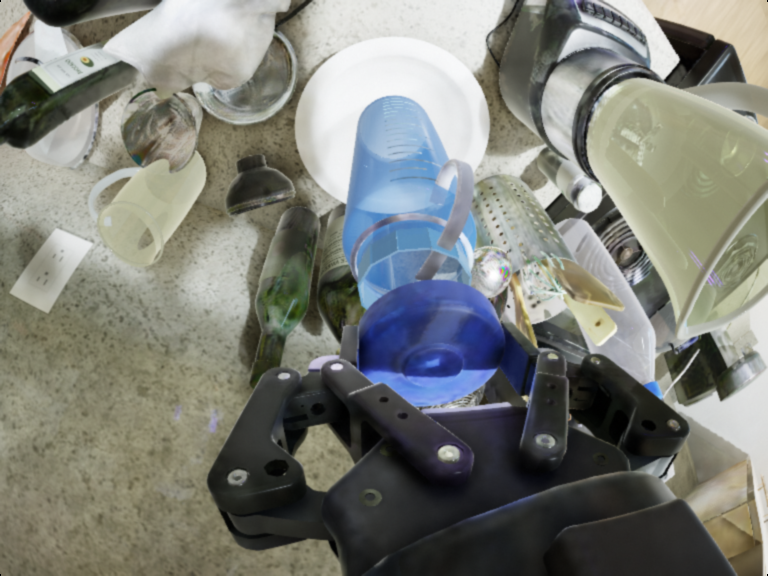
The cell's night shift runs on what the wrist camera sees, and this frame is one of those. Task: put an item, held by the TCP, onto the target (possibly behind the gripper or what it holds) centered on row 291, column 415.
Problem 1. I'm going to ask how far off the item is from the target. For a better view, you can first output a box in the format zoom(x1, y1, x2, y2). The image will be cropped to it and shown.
zoom(290, 190, 510, 410)
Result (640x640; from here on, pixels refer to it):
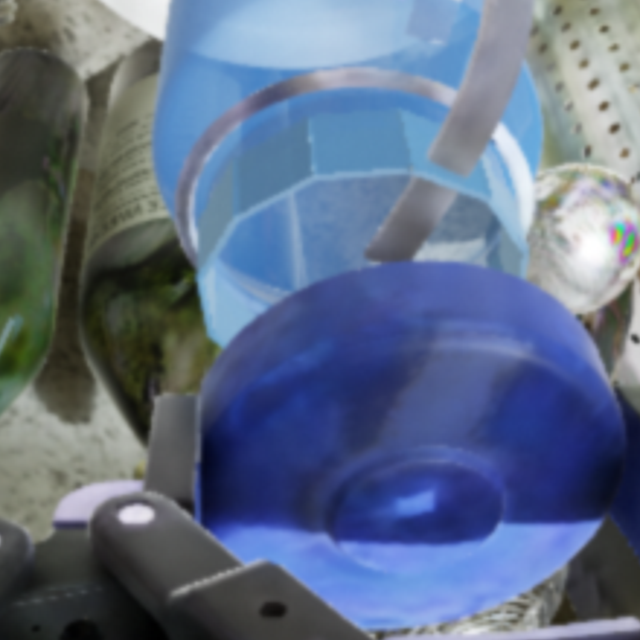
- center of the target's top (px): [364, 295]
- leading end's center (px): [404, 425]
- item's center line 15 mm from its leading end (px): [416, 485]
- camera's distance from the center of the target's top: 19.1 cm
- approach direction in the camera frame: [-0.03, -0.74, 0.68]
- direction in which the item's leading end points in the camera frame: [-0.04, -0.54, 0.84]
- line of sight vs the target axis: 48.5°
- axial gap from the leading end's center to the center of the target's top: 32.5 mm
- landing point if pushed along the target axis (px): [384, 289]
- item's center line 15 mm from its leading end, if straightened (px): [414, 499]
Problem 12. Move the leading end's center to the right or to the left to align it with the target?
left
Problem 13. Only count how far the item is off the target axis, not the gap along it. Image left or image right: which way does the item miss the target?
Image right
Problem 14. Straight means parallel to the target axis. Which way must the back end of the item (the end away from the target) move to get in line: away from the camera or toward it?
Away from the camera
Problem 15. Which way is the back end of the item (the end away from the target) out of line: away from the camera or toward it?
Toward it
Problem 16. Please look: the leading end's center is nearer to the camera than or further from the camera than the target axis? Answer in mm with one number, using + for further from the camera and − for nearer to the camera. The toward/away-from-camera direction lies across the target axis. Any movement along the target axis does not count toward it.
-1.0
